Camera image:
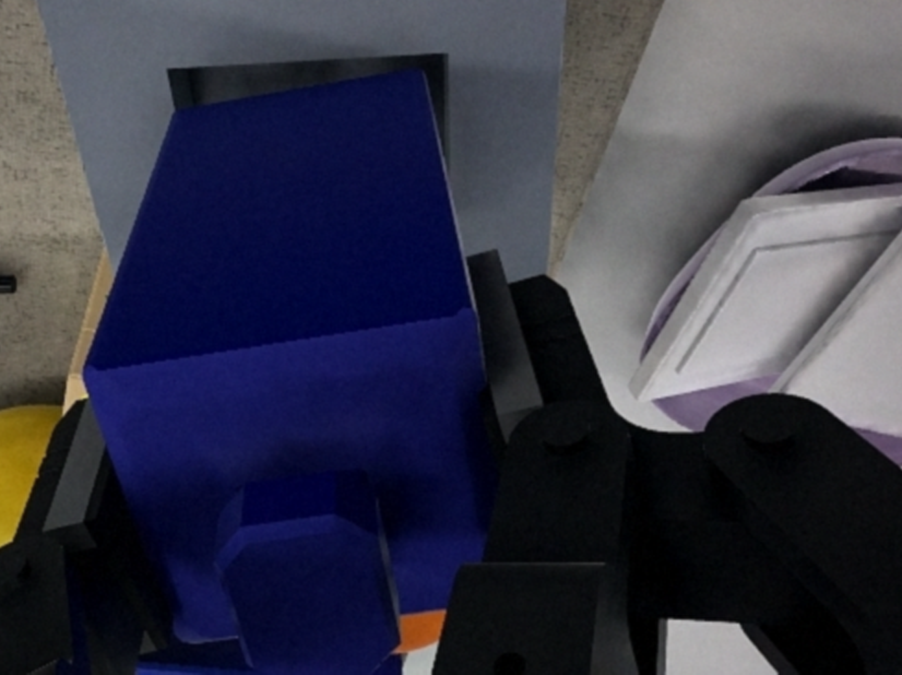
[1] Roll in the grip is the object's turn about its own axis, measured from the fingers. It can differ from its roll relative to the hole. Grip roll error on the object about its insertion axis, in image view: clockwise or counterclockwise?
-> clockwise

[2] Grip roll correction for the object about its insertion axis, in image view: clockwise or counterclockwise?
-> counterclockwise

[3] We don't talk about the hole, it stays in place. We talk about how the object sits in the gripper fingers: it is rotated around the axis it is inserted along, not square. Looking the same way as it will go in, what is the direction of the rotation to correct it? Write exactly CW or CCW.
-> CCW

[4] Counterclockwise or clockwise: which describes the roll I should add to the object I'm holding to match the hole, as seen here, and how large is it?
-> Clockwise, 6°.

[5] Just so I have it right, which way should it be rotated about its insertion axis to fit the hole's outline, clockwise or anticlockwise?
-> Clockwise

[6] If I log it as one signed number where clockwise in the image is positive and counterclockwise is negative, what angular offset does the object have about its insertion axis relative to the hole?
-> -6°

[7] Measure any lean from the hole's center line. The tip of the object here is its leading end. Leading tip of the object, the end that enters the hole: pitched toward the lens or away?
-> Away
